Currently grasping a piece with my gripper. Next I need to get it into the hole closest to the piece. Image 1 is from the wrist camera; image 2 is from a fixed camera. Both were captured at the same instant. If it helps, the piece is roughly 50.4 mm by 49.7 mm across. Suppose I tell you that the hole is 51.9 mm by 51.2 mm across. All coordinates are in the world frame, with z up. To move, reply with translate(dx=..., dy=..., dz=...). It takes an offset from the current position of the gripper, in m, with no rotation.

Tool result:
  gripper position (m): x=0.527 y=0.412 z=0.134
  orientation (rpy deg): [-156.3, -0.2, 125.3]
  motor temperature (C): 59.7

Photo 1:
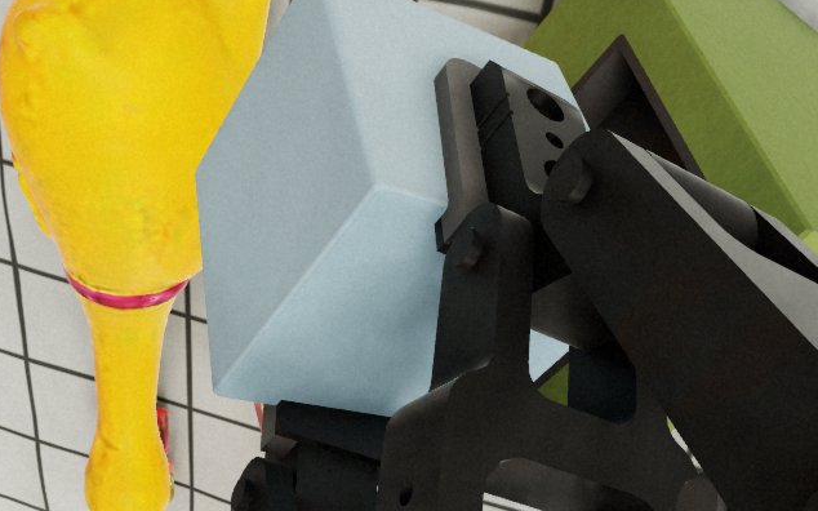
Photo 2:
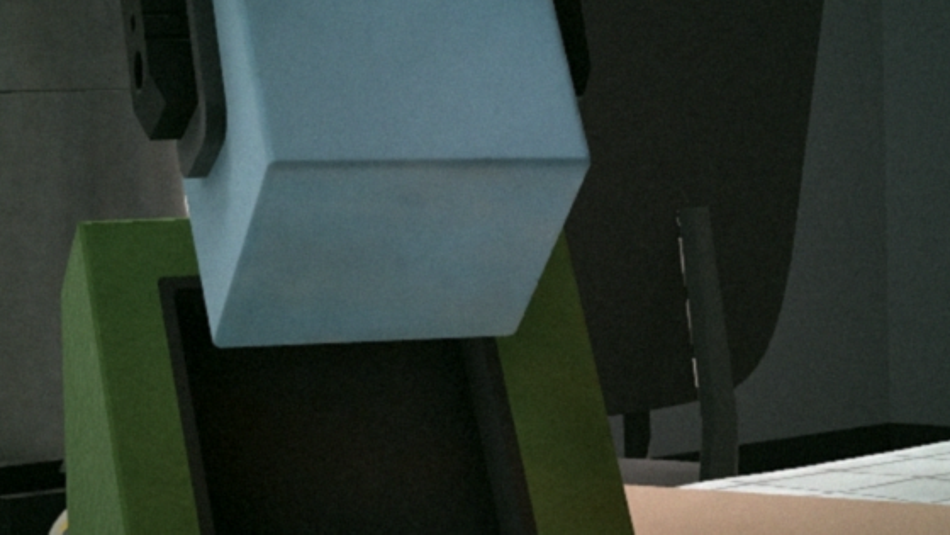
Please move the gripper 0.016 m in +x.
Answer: translate(dx=0.016, dy=0.000, dz=0.000)
